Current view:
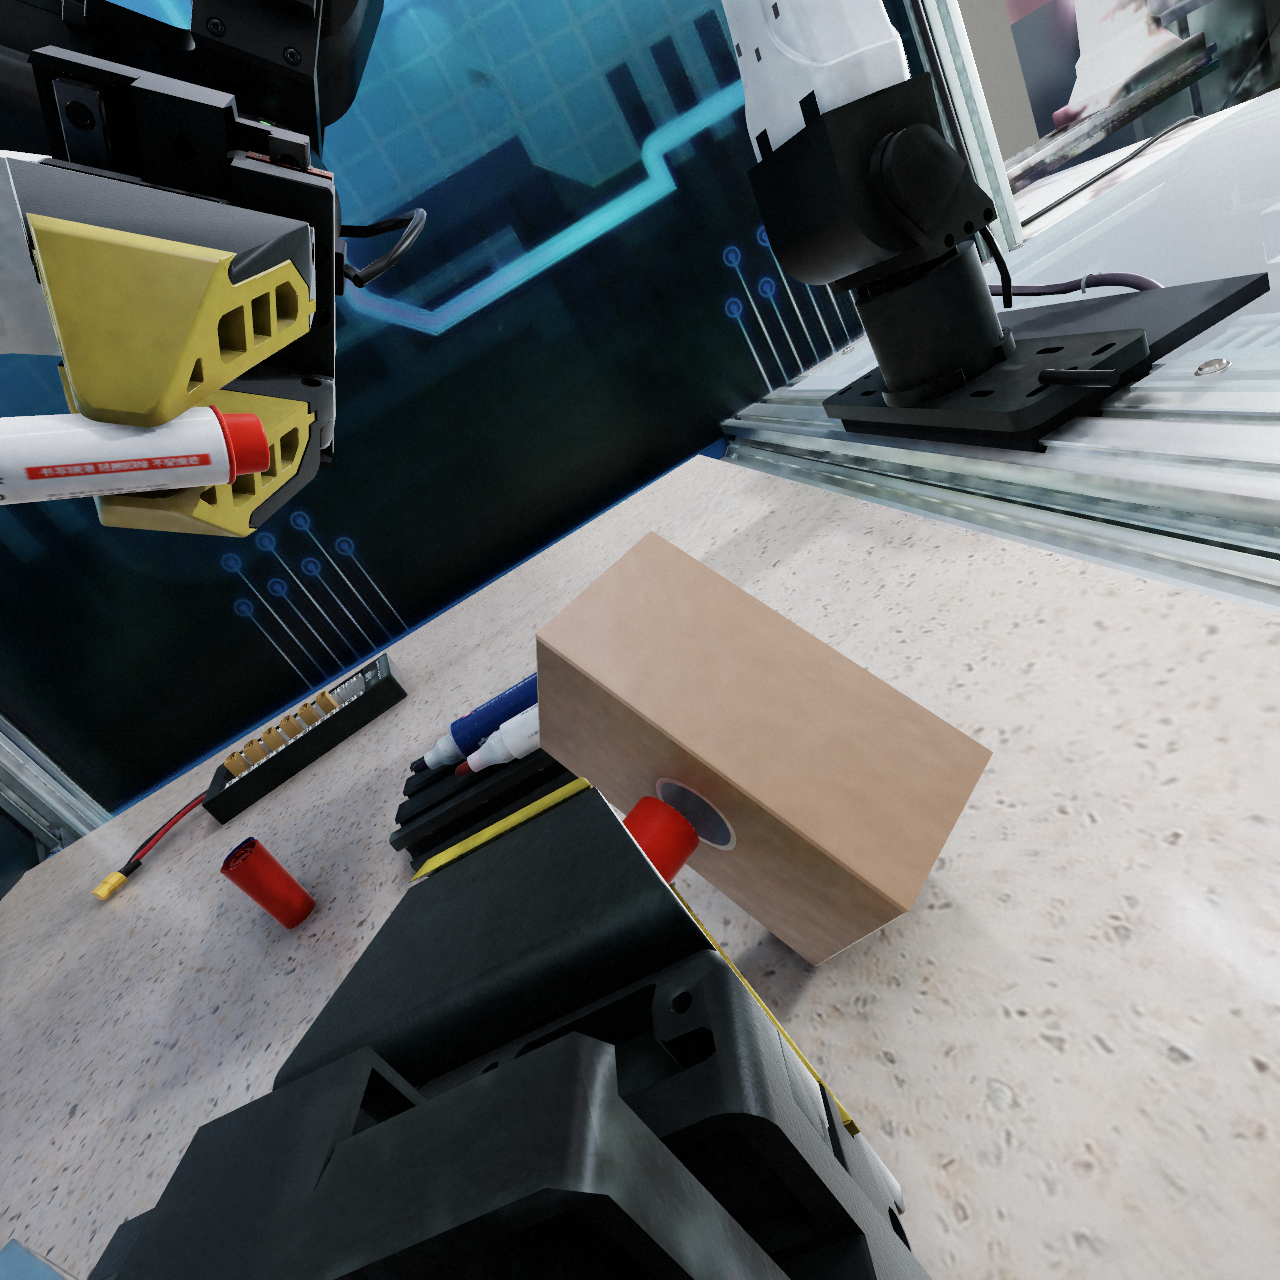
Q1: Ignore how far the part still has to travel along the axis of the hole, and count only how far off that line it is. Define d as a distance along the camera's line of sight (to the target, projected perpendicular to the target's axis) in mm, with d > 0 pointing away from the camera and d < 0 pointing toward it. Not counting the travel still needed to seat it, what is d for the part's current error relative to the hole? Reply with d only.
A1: 2.8
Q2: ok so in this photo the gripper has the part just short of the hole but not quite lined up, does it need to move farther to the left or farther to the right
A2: farther to the right
